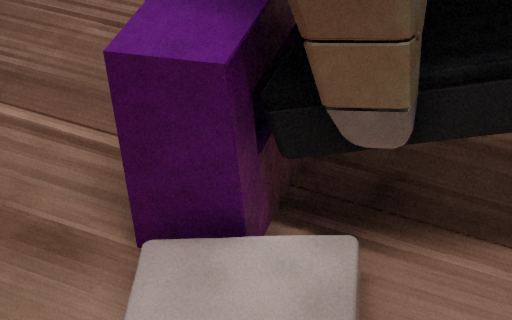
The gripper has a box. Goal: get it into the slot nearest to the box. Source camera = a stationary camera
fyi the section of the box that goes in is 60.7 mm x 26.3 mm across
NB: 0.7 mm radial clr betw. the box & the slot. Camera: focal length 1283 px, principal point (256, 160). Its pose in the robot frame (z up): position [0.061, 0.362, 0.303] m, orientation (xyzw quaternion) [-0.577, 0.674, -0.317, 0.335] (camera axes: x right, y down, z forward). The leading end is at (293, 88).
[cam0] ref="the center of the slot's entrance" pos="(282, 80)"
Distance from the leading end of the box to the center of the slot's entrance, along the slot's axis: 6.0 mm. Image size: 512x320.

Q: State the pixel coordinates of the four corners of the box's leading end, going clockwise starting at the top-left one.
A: (306, 22), (326, 80), (279, 159), (255, 97)

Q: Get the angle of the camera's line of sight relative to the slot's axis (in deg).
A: 72°

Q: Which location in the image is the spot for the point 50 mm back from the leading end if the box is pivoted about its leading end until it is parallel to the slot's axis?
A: (425, 103)

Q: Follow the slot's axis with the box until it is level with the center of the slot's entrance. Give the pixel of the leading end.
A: (278, 86)

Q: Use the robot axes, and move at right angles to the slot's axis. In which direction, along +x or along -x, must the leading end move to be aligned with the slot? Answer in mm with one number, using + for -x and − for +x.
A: -4.2

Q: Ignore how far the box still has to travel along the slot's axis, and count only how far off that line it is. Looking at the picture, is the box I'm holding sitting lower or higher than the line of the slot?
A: lower

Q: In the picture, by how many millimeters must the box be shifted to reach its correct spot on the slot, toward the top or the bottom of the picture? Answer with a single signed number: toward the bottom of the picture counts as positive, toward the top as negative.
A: -2.5 mm

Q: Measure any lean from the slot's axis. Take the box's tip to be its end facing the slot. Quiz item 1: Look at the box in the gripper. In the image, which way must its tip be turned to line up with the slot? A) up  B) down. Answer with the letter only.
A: A

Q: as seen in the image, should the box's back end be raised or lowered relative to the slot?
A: it should be lowered.

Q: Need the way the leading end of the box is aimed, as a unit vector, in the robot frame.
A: [0.42, 0.87, -0.27]

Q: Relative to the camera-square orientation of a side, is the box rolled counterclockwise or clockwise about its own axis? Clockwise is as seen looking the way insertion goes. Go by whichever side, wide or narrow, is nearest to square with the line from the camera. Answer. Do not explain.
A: counterclockwise

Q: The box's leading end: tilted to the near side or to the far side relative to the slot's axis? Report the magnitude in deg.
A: far side, 9°

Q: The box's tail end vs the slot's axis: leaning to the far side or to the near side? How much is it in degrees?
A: near side, 9°

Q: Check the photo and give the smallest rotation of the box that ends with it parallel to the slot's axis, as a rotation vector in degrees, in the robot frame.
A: [14, -7, 0]

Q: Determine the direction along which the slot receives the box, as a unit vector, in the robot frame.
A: [0.43, 0.90, 0.00]

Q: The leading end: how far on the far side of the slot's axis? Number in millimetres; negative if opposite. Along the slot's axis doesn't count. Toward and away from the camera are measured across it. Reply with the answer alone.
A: -4.0

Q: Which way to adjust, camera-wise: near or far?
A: Far.
